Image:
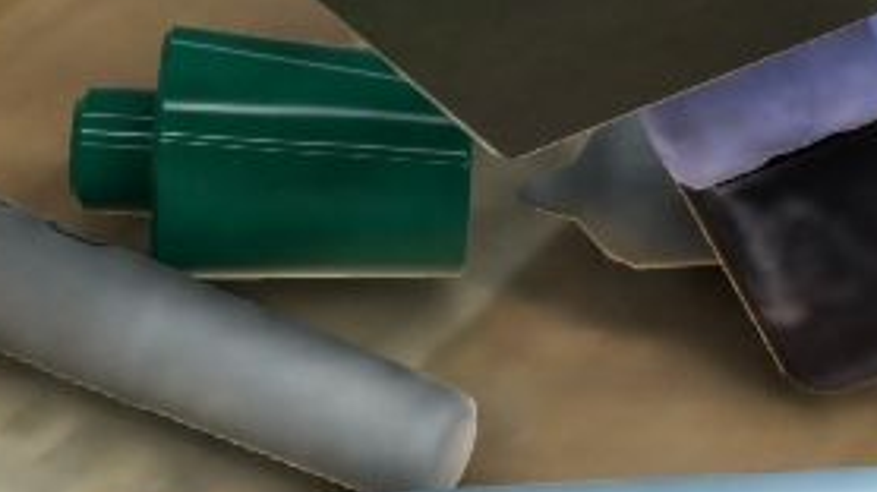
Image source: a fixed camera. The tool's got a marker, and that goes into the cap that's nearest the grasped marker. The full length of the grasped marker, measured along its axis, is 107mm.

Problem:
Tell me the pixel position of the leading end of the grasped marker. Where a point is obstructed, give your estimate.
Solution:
(518, 195)

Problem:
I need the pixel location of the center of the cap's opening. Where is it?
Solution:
(468, 168)

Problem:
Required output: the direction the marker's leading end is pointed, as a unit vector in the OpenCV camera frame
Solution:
[-0.99, 0.08, 0.08]

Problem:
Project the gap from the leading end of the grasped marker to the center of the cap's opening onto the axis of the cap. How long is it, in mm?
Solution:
3.7 mm

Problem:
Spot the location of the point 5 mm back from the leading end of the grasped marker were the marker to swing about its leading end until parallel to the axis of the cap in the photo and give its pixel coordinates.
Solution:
(586, 198)

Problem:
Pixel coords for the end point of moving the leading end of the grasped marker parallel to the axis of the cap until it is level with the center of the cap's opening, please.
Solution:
(467, 192)

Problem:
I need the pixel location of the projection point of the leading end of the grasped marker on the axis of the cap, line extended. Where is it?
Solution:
(519, 171)

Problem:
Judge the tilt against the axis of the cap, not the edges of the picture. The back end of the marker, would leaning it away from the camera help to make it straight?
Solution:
Yes

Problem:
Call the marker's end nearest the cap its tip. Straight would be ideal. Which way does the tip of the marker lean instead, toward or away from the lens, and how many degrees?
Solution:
Away from the lens, 4.3°
